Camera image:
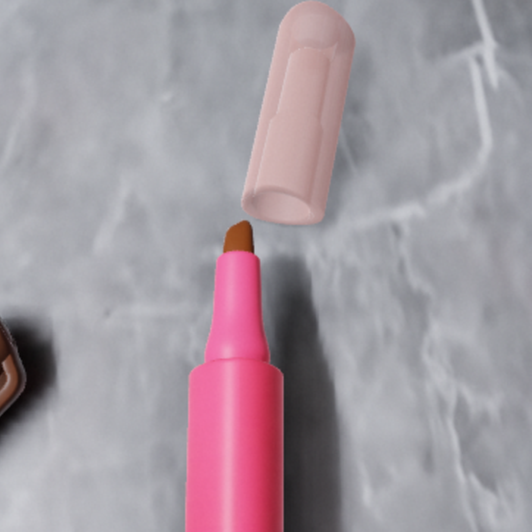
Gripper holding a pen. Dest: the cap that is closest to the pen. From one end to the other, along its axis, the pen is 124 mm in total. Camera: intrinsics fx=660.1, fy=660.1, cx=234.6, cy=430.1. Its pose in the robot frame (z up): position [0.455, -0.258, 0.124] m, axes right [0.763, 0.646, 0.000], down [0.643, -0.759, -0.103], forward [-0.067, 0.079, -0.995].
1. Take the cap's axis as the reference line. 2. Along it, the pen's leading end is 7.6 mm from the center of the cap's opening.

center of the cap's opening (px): [280, 207]
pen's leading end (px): [241, 219]
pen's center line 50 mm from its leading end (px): [237, 518]
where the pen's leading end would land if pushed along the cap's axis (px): [250, 177]
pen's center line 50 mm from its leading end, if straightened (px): [181, 512]

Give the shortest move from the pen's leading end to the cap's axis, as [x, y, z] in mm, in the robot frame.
[5.1, 2.9, -9.4]

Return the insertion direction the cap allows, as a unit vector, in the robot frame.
[-0.48, 0.88, 0.01]

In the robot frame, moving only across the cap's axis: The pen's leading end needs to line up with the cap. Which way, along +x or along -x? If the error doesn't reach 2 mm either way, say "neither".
+x

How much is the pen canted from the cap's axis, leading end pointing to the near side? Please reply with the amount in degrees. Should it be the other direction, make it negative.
-5

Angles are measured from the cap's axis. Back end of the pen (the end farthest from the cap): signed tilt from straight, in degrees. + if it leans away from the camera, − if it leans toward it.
-5°

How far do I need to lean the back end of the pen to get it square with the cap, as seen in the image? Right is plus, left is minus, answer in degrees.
-10°

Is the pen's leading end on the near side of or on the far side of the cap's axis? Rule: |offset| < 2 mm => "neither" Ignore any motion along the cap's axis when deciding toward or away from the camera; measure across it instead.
near side
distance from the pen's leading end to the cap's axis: 11 mm
